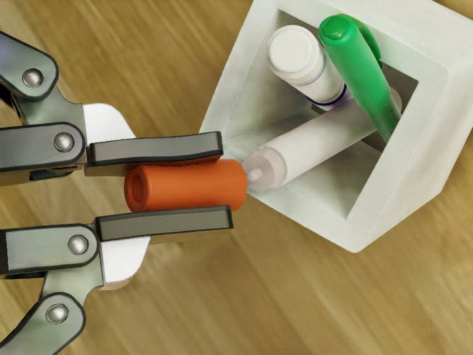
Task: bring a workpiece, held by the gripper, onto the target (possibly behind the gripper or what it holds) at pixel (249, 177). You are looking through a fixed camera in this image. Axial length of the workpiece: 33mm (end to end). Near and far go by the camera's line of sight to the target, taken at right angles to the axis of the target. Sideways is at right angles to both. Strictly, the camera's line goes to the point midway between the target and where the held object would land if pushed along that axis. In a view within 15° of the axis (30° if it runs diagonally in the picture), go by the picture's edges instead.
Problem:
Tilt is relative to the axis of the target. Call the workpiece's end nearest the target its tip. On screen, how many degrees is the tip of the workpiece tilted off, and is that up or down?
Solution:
18°, down
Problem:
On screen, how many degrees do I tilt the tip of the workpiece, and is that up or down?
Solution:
18°, up
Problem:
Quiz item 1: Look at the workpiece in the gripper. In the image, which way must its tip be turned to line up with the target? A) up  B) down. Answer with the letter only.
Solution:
A
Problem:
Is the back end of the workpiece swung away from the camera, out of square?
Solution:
Yes
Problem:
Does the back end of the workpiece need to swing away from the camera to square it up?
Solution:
No
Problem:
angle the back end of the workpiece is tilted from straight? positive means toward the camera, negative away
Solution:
-25°
